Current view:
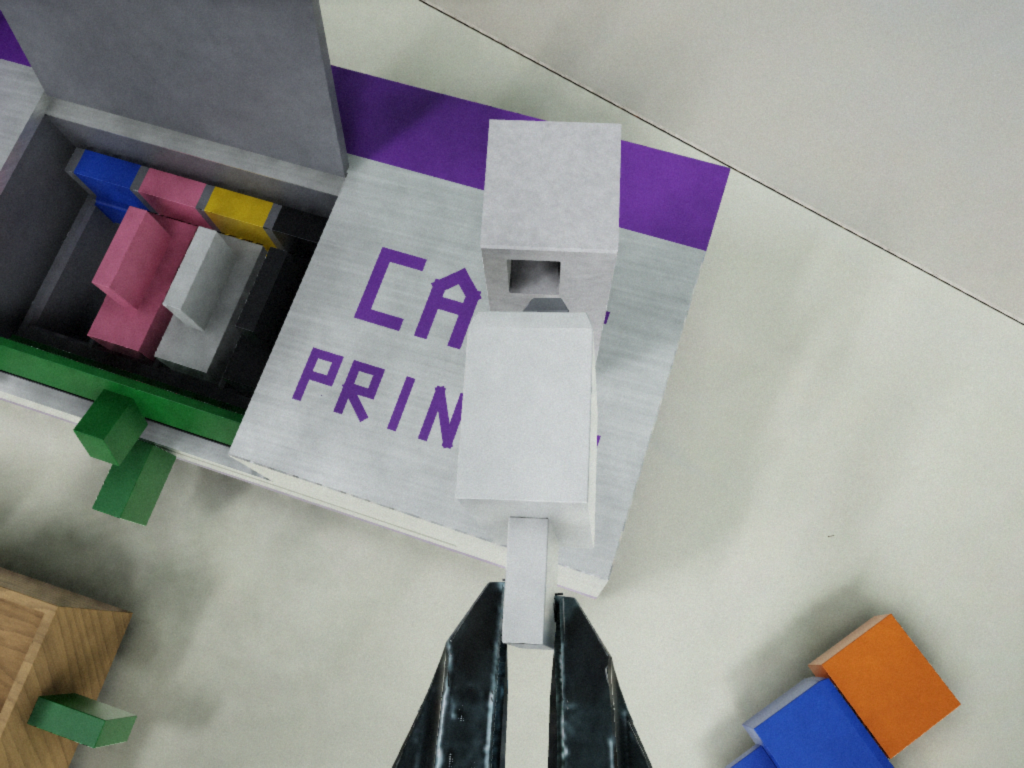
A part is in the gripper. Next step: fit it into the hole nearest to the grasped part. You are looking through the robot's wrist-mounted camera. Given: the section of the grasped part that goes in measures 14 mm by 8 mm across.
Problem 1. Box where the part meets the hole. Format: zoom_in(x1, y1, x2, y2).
zoom_in(250, 160, 790, 700)
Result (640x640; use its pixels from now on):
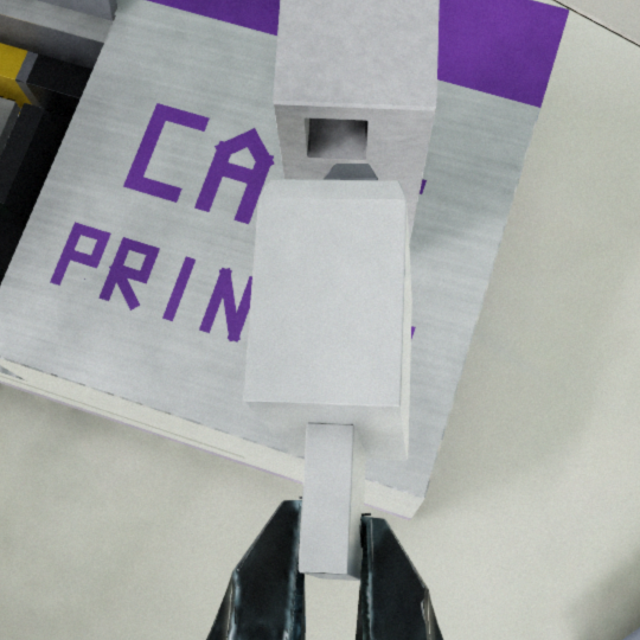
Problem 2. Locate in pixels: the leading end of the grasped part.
[354, 177]
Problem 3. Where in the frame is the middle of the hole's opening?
[336, 139]
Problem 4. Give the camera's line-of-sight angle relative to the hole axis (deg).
66.4
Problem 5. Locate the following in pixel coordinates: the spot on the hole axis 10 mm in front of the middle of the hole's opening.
[333, 196]
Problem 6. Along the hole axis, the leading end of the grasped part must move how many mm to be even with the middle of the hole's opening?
9.9 mm
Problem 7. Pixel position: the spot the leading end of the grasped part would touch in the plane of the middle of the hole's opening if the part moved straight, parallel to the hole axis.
[357, 117]
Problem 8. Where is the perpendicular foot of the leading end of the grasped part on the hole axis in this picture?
[333, 196]
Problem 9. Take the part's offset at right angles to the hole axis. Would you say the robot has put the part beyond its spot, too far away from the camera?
No
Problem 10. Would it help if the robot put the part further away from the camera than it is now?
Yes
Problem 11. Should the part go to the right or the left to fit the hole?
It should go to the left.
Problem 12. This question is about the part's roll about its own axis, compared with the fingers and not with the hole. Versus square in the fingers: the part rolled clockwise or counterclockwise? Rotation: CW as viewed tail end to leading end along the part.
Counterclockwise
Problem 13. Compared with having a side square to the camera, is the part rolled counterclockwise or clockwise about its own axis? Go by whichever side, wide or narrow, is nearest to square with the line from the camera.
Counterclockwise
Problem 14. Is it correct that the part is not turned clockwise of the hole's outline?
Yes
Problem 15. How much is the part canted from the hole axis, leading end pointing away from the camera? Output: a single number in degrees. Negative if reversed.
+1.2
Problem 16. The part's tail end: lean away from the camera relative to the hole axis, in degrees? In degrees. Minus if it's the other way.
-1.2
